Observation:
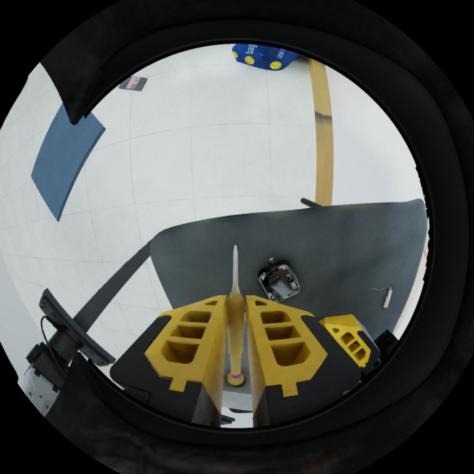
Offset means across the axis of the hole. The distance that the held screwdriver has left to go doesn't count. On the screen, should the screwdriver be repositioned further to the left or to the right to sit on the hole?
It should be repositioned further to the right.

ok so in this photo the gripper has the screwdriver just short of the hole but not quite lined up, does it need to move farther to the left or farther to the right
farther to the right

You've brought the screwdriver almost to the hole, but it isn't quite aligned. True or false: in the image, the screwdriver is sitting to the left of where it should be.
True
